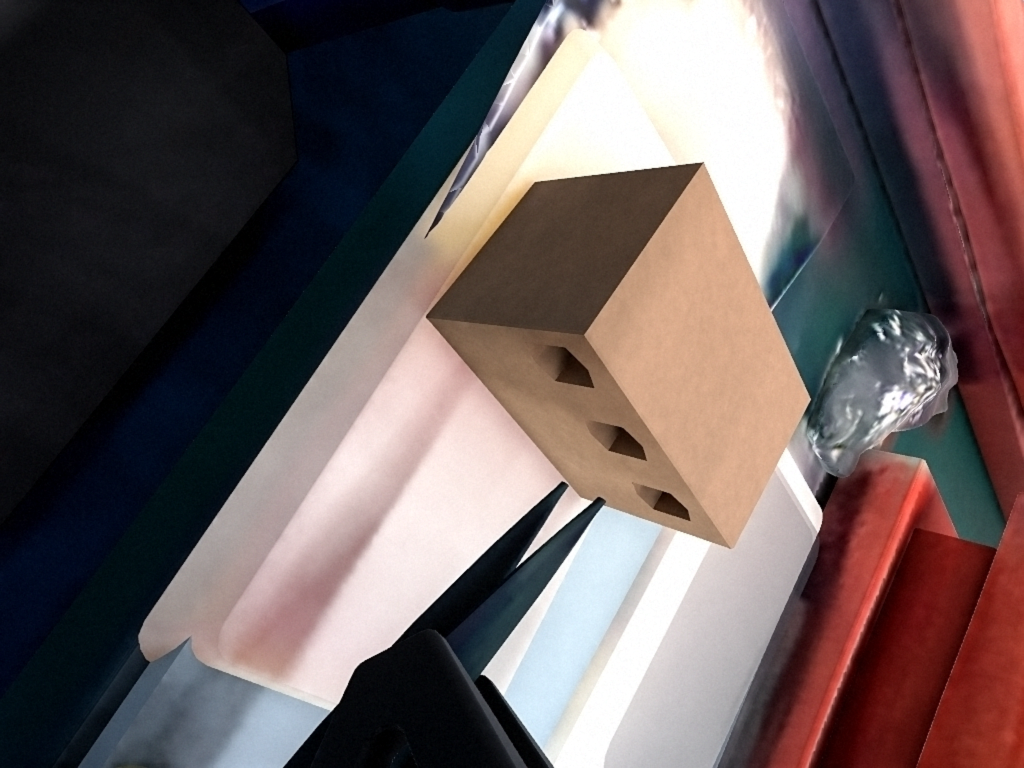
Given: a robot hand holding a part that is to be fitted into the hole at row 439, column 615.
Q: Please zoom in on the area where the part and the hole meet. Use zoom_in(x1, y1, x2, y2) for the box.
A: zoom_in(280, 280, 740, 740)
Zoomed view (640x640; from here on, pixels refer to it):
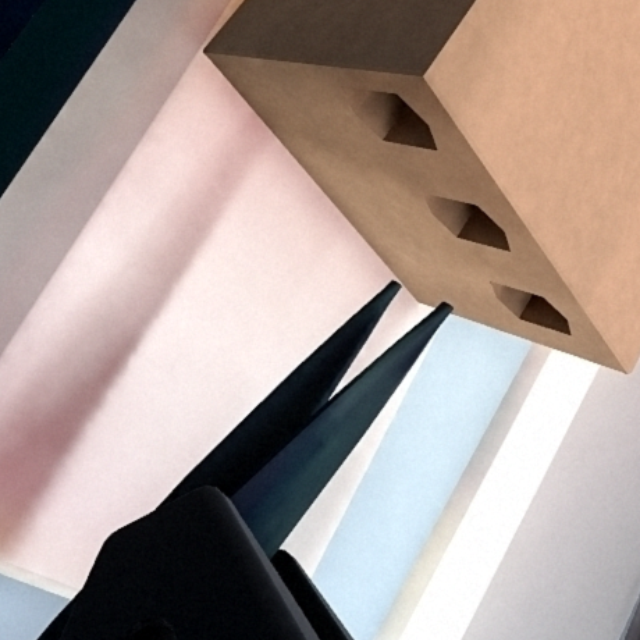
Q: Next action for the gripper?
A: Swing the part's back end 8° right, pivoting on its leading end. Move the part 9 mm to the far side. Then push it straight in.
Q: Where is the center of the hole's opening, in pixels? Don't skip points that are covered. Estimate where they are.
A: [466, 222]
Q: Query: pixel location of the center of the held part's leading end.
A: [422, 292]
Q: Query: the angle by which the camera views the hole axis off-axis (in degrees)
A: 69
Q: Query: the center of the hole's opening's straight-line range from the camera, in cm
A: 14.1 cm
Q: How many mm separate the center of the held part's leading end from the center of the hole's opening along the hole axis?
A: 15 mm
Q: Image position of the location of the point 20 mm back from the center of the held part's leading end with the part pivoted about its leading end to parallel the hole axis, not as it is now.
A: [337, 428]
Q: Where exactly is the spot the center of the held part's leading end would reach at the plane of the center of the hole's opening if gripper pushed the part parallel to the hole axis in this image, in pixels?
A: [480, 201]
